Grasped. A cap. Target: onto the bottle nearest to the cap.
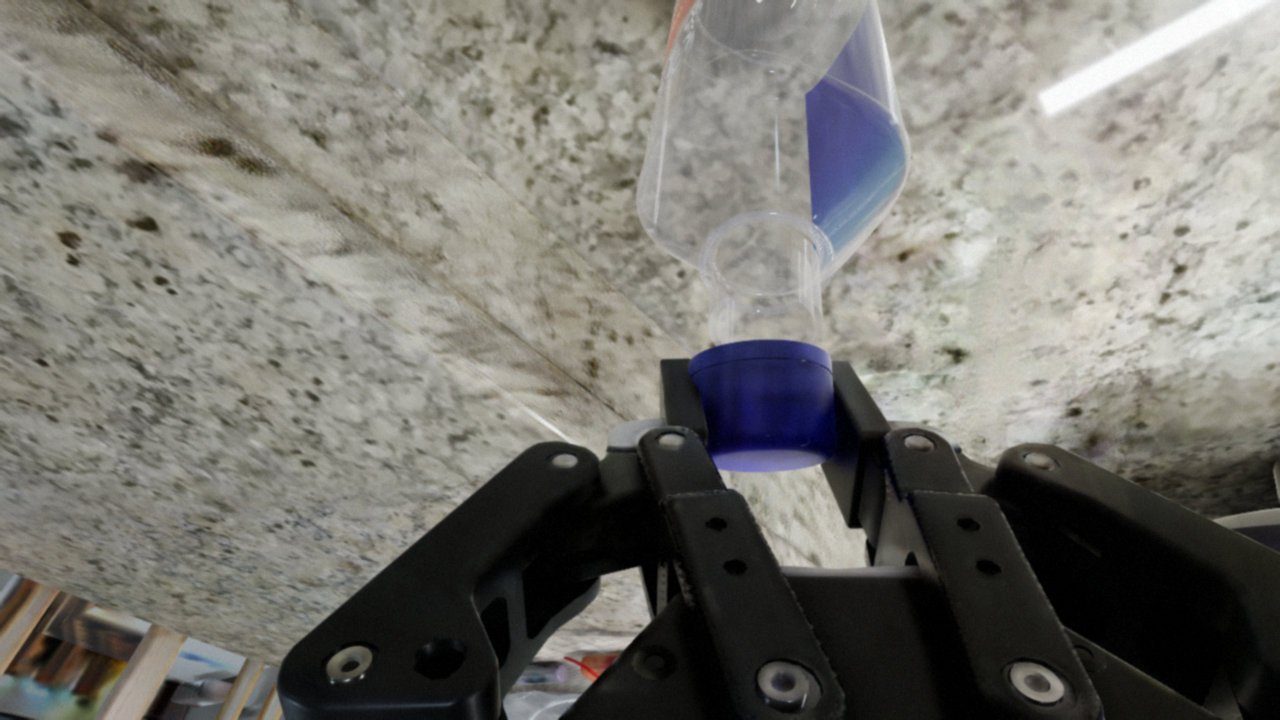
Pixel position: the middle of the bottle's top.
[764, 328]
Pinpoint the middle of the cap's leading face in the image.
[758, 363]
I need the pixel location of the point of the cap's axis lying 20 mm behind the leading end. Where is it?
[763, 452]
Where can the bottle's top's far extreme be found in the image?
[764, 366]
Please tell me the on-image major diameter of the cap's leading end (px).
143 px
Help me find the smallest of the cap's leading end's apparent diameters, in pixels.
45 px
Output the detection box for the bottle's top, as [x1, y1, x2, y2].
[708, 287, 823, 365]
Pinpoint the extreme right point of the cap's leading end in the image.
[830, 360]
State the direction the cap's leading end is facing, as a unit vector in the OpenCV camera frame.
[0.00, -0.95, 0.33]
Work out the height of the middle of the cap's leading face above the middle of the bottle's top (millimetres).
6.3 mm
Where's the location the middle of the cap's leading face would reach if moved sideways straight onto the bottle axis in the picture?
[764, 349]
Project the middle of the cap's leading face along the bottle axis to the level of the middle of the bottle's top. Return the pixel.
[758, 342]
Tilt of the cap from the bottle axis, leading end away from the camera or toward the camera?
toward
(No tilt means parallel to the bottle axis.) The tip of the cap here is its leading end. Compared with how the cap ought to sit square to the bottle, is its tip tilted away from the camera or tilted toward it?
Toward it
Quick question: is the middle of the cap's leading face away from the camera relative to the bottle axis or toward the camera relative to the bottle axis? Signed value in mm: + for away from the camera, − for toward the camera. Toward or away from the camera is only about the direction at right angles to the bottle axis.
4.7
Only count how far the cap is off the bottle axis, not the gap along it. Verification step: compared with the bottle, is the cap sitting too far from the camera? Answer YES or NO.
YES
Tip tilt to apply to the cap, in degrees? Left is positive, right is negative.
-4°
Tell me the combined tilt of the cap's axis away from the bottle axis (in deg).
23°
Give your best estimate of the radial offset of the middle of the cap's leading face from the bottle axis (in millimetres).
4.8 mm
